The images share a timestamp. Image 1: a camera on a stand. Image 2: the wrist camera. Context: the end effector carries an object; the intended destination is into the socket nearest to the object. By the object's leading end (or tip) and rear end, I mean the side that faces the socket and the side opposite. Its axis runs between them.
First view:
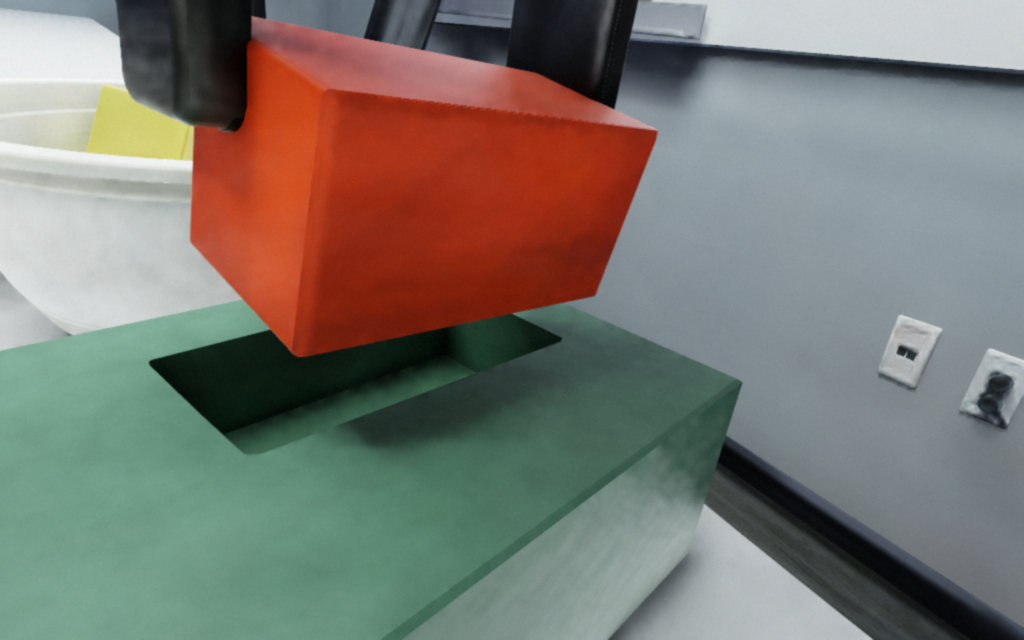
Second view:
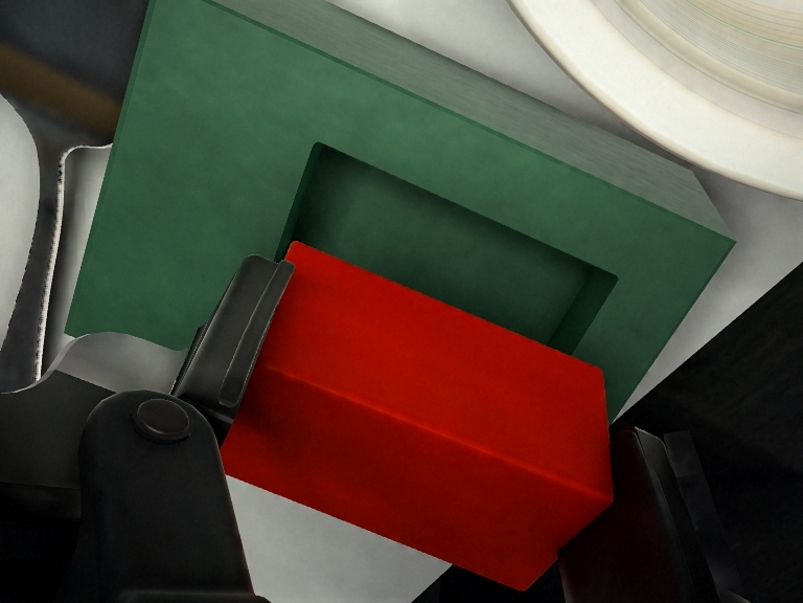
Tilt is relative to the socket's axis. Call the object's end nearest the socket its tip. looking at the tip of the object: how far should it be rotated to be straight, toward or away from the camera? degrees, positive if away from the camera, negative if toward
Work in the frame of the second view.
+12°
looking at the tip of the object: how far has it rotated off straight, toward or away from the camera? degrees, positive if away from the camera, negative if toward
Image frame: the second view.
-12°
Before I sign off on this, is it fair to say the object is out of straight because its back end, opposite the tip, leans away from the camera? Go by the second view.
Yes
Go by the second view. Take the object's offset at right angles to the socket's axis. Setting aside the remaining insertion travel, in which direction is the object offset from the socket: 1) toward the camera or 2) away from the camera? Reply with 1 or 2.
2
